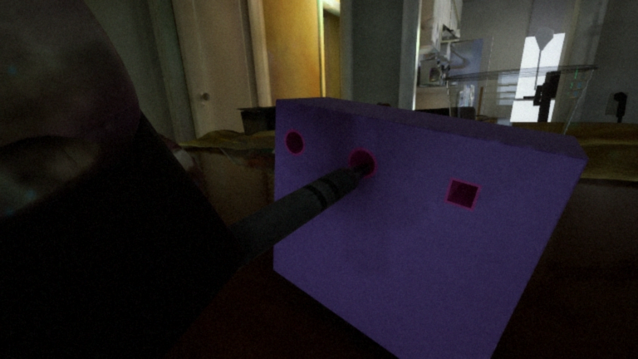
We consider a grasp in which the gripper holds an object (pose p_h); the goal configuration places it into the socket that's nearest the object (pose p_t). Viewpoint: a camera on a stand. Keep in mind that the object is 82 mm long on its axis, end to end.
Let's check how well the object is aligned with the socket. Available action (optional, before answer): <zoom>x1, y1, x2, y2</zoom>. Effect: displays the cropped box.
<zoom>310, 120, 410, 220</zoom>
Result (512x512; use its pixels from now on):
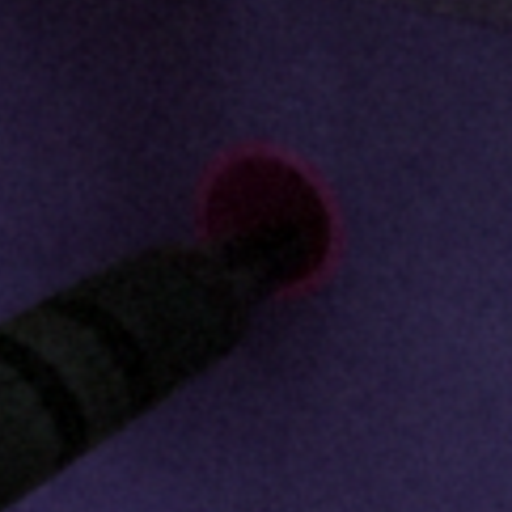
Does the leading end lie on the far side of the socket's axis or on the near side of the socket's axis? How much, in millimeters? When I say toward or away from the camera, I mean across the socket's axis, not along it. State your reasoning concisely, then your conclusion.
Leading end at [293, 240], socket at [266, 224]
Gap along the axis ≈ 0.6 mm
Pushed straight in, it lands at [297, 238]
Its miss has a component of 23.1 px to the near side
Scale that way ≈ 13.41 px/mm
Offset = 23.1 / 13.41 = 1.7 mm
Answer: near side, 1.7 mm
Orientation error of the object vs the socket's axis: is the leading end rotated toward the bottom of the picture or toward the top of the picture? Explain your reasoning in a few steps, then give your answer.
Leading end at [293, 240]
20 mm back along its center line: [107, 356]
If it were straight, that would be at [108, 325]
The difference has a component of 28.1 px toward the bottom of the picture
At about 18.93 px/mm, that's 28.1 / 18.93 = 1.5 mm
Its rear end leans asin(1.5 / 20) = 4° that way, so its leading end points toward the top of the picture
Answer: up
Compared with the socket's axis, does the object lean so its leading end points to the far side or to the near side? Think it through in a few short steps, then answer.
If it were straight, the object would be seen about 32° from end-on
It's seen about 35° from end-on
Its rear end leans 35 - 32 = 3° to the far side, so its leading end points to the near side
Answer: near side
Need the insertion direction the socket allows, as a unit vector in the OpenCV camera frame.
[0.62, -0.26, 0.74]
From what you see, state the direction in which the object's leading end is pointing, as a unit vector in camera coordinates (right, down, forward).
[0.62, -0.34, 0.70]
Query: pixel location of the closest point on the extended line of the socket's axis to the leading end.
[261, 226]
